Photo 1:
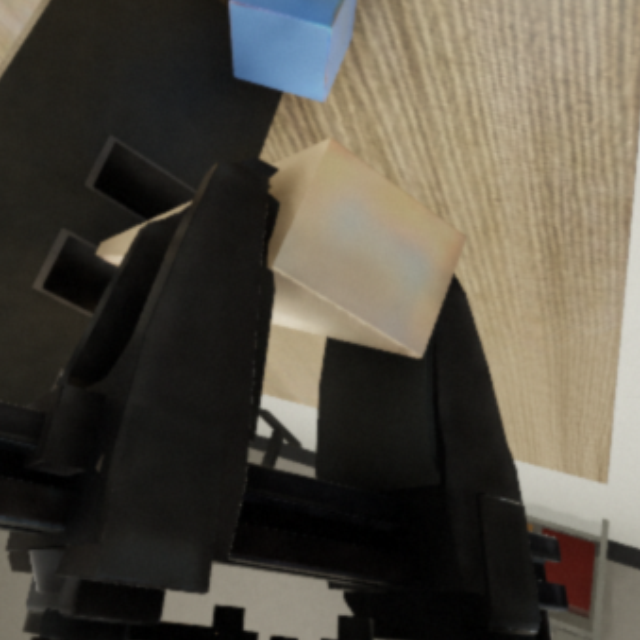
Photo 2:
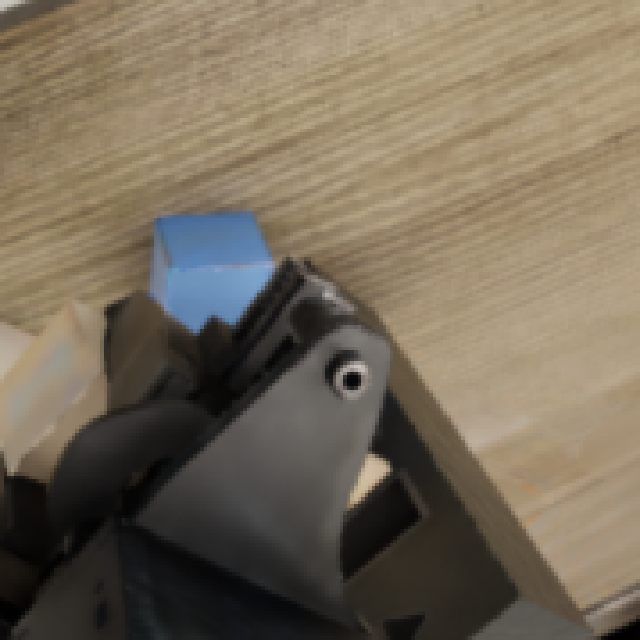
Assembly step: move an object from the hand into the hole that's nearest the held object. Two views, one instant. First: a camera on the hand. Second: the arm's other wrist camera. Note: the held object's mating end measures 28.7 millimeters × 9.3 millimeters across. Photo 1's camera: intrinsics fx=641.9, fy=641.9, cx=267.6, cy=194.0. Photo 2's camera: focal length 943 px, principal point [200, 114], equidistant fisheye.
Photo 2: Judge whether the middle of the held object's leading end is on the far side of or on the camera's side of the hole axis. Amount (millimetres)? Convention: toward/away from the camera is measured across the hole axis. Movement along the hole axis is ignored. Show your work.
Photo 2: leading end at [349, 505], hole at [357, 541]
Photo 1: leading end at [146, 274], hole at [113, 291]
Let g be the gap along the axis, d the offset away from photo 2's camera, and s the offset downward in photo 2
s ≈ -6.8 mm
In photo 2 it looks 6.1 mm out along the axis: 0.68 g + 0.73 d + 0.02 s = 6.1
In photo 1 it looks -2.7 mm across the axis (down is positive): -0.98 d - 0.17 s = -2.7
Solving: g = 4.9 mm, d = 3.9 mm
So: 3.9 mm to the far side
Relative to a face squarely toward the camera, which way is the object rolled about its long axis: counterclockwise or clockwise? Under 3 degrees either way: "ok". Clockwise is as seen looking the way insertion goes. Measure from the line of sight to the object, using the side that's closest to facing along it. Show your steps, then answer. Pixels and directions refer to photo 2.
Across its leading end, its midline runs from [309, 542] to [390, 465]
Square to the camera, that would run from [328, 560] to [368, 449]
So it's rolled about 34° clockwise
So: clockwise
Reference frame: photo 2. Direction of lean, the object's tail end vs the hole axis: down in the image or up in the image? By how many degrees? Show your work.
Leading end at [349, 505]
50 mm back along its center line: [199, 452]
If it were straight, that would be at [202, 420]
The difference has a component of 29.6 px down in the image
At about 4.77 px/mm, that's 29.6 / 4.77 = 6.2 mm
Its tail end leans asin(6.2 / 50) = 7° that way, so its leading end points up in the image
So: 7 degrees down
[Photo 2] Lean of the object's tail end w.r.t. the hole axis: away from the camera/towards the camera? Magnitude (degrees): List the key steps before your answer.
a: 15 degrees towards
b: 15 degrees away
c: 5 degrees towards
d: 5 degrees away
Leading end at [349, 505]
50 mm back along its center line: [199, 452]
If it were straight, that would be at [202, 420]
The difference has a component of 11.3 px towards the camera
At about 2.8 px/mm, that's 11.3 / 2.8 = 4.0 mm
Its tail end leans asin(4.0 / 50) = 5° that way, so its leading end points away from the camera
So: c
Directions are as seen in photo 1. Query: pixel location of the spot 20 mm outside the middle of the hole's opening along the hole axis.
[150, 283]
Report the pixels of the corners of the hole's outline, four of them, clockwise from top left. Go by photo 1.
[68, 234], [177, 294], [156, 345], [41, 288]
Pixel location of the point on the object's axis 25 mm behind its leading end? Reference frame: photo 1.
[185, 271]
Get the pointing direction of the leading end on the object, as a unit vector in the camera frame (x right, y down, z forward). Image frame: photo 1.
[-0.52, 0.13, 0.85]
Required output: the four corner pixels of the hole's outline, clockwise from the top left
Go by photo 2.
[297, 562], [398, 475], [422, 517], [315, 605]
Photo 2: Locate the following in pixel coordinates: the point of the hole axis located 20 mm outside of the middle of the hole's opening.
[304, 513]
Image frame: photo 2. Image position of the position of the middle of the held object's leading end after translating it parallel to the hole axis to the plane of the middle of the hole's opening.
[361, 511]
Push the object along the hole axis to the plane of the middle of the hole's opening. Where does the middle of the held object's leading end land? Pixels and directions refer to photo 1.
[137, 276]
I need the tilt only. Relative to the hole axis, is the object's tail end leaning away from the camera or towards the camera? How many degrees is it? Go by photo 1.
8 degrees towards
